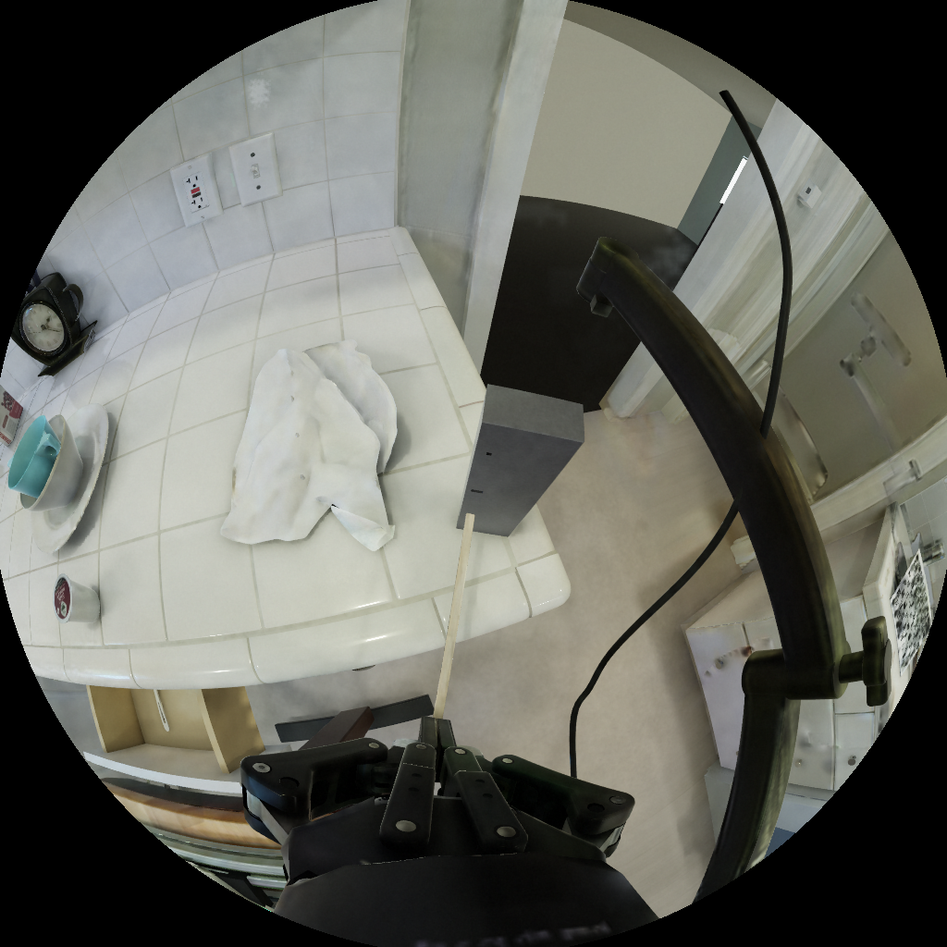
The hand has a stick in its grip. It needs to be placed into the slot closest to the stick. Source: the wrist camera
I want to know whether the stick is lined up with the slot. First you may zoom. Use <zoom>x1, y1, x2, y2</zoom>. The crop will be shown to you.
<zoom>420, 460, 520, 560</zoom>
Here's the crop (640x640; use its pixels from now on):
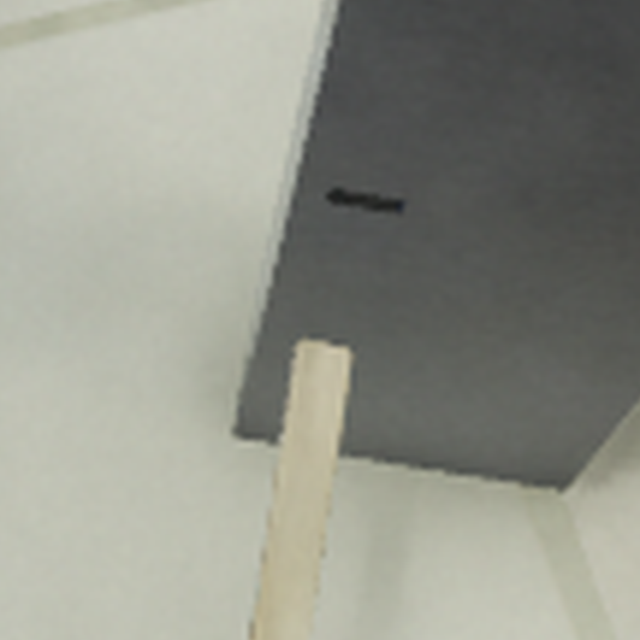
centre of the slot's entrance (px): (365, 201)
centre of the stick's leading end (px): (324, 345)
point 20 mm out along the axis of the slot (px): (334, 413)
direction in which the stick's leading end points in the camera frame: [0.15, -0.89, 0.43]
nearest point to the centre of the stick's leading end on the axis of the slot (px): (348, 315)
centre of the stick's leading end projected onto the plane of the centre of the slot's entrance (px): (341, 236)

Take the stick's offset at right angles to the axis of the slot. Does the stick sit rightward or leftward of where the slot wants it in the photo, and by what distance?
Leftward, 1.7 mm

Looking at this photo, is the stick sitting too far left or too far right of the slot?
It's sitting too far left.

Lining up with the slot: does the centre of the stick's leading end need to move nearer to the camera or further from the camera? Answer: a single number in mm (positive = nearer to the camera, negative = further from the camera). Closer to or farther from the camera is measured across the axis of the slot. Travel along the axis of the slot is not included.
8.9

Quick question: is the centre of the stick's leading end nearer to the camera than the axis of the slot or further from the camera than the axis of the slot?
further

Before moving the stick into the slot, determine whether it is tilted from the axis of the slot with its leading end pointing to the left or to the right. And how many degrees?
right, 1°

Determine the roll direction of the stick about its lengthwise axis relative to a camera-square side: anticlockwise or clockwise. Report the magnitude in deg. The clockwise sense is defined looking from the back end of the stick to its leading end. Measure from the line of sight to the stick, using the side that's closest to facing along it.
Hard to tell from this view: somewhere between 29° clockwise and 18° anticlockwise. I'd look again from closer, or from another side.

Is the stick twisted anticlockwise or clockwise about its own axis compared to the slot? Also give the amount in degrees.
Can't tell exactly from this view: probably between 46° clockwise and 1° anticlockwise. A closer look or another angle would help.
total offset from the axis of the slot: 9.1 mm
